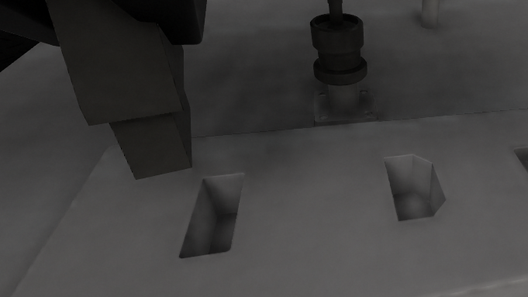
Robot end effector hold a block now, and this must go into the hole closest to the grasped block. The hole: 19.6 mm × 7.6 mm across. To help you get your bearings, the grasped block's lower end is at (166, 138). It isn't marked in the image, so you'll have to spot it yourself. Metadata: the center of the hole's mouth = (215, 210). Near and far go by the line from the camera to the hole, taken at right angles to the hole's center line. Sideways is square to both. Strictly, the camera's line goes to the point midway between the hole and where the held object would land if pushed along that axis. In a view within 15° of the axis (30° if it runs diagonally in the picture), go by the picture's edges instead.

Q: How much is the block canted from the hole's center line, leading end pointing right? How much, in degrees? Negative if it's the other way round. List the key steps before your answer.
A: Leading end at (166, 138)
10 mm back along its center line: (143, 78)
If it were straight, that would be at (141, 80)
The difference has a component of 1.8 px right
At about 8.81 px/mm, that's 1.8 / 8.81 = 0.2 mm
Its upper end leans asin(0.2 / 10) = 1° that way, so its leading end points left
Final answer: -1
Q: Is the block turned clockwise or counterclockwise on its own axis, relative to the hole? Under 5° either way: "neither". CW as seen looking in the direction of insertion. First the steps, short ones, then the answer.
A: Across its leading end, its midline runs from (140, 143) to (191, 134)
Matched to the hole, that would run from (141, 140) to (190, 136)
So it's rolled about 13° counterclockwise
Final answer: counterclockwise
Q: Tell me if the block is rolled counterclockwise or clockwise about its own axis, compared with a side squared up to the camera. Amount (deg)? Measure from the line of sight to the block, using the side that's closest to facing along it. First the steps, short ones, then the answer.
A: Across its leading end, its midline runs from (140, 143) to (191, 134)
Square to the camera, that would run from (140, 145) to (190, 132)
So it's rolled about 10° clockwise
Final answer: clockwise, 10°
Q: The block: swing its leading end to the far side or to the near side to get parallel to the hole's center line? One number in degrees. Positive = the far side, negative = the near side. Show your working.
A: Leading end at (166, 138)
10 mm back along its center line: (143, 78)
If it were straight, that would be at (141, 80)
The difference has a component of 1.5 px to the far side
At about 3.18 px/mm, that's 1.5 / 3.18 = 0.5 mm
Its upper end leans asin(0.5 / 10) = 3° that way, so its leading end points to the near side
Final answer: +3
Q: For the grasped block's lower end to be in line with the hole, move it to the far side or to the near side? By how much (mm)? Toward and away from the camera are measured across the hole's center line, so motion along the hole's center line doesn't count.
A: far side, 0.2 mm
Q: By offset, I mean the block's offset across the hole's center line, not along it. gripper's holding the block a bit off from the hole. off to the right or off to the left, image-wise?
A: to the left
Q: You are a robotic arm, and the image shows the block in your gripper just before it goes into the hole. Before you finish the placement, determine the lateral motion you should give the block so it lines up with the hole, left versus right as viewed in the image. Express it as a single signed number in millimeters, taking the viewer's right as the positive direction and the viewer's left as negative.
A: +2.6 mm
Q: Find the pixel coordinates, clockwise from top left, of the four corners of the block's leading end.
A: (145, 114), (190, 107), (192, 167), (135, 180)
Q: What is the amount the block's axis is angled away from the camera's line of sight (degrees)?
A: 61°
